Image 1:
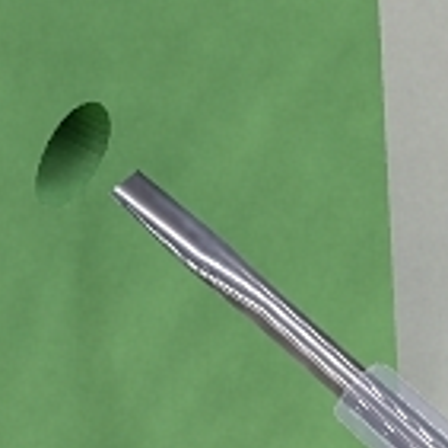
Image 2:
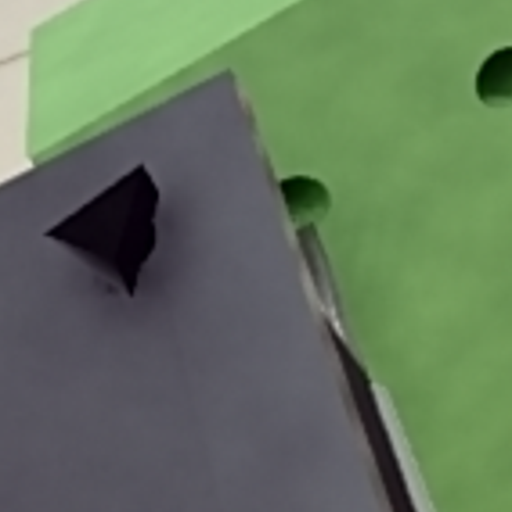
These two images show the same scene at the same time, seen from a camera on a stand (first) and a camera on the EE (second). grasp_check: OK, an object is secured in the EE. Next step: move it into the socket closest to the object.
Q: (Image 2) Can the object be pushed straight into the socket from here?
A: Not yet. Swing the object's rear end 22° closer to the camera, pivoting on its leading end. Then push it straight in.
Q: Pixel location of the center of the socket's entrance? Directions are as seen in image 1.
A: (73, 156)
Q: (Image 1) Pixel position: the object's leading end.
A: (124, 181)
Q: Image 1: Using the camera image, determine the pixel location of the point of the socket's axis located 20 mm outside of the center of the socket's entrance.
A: (297, 260)
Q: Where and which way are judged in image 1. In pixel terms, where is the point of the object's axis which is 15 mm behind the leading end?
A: (277, 316)
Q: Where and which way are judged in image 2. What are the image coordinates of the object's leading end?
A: (300, 228)
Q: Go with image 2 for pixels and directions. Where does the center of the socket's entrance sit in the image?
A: (294, 207)
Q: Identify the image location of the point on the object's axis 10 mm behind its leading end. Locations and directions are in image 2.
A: (325, 298)
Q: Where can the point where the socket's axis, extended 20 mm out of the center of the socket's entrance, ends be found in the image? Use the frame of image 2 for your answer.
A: (327, 300)
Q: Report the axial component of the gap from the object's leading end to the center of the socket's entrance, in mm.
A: 5
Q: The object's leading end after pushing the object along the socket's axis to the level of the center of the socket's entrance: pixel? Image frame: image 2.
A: (293, 208)
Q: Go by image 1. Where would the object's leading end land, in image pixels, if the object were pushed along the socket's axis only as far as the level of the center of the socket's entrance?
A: (72, 157)
